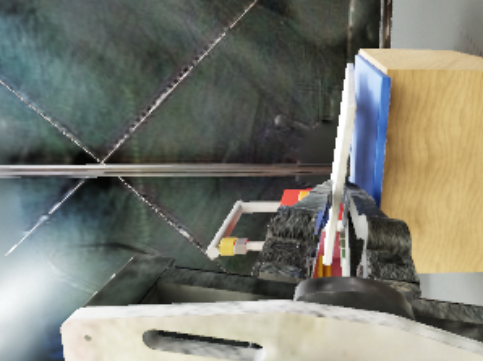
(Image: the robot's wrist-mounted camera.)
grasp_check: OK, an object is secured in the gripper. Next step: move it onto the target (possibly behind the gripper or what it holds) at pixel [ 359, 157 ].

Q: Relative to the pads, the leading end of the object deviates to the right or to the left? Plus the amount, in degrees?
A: Hard to tell from this view: probably between 55° right and 108° right. A closer look or another angle would help.
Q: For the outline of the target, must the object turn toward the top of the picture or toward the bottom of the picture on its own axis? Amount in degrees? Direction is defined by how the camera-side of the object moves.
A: up, 7°
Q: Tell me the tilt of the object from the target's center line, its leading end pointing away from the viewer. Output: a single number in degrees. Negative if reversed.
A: -1
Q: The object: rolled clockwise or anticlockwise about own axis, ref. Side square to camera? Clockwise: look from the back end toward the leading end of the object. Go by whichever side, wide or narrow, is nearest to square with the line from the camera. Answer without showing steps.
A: clockwise
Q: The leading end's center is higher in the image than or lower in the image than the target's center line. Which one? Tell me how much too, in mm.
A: higher, 0.9 mm
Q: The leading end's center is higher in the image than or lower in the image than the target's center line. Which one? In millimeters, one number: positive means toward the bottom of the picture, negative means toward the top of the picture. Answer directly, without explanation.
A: -0.9
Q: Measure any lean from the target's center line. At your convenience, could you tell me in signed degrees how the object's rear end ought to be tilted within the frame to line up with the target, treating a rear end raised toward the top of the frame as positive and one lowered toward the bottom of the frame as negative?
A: -7°
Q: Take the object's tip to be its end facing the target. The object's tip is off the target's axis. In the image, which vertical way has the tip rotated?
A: Down
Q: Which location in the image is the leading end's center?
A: (343, 156)
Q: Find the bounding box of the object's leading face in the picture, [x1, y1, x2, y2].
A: [330, 63, 357, 266]
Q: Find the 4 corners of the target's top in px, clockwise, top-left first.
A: (355, 53), (381, 76), (364, 301), (348, 195)
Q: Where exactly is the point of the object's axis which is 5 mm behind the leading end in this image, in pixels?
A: (337, 155)
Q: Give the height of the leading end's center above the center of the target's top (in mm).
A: 14.7 mm
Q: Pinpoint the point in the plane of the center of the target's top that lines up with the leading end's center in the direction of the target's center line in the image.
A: (360, 156)
